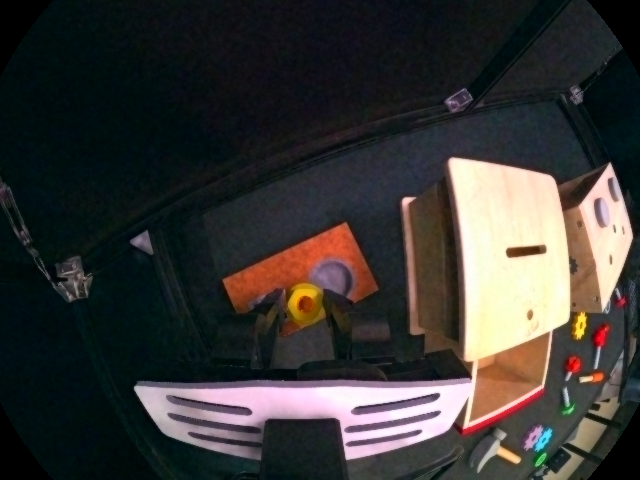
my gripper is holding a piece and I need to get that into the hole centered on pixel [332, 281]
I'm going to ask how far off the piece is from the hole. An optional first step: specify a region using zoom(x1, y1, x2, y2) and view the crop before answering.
zoom(200, 180, 380, 360)
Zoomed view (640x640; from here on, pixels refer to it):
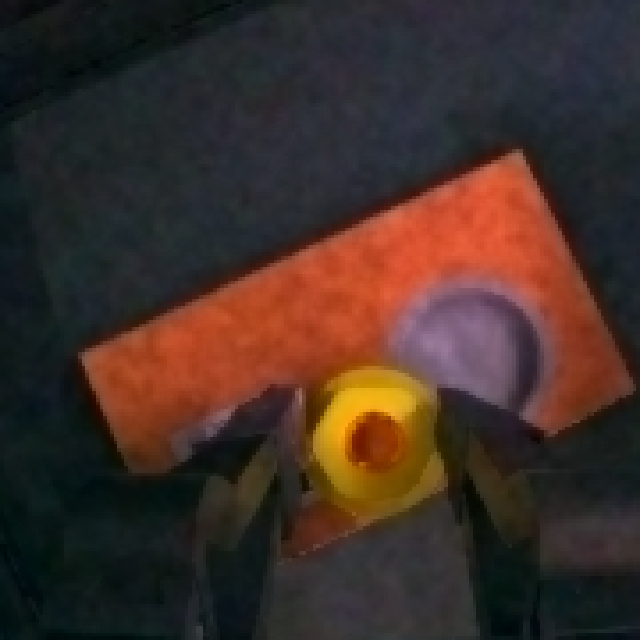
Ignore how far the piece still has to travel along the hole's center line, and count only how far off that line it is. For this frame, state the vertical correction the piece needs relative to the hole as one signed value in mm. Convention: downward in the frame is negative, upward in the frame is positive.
+18.3 mm
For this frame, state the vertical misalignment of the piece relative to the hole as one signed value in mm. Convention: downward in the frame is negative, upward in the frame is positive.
-18.3 mm
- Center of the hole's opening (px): [470, 361]
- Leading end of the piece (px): [373, 441]
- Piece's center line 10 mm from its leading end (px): [373, 442]
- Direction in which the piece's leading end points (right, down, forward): [-0.06, 0.25, 0.97]
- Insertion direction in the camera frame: [-0.06, 0.15, 0.99]
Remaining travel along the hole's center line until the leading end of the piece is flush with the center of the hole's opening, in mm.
Can't tell exactly when looking along the axis: about 13 to 37 mm. A look from the side would help.
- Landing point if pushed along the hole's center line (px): [373, 431]
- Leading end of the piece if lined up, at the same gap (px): [483, 363]
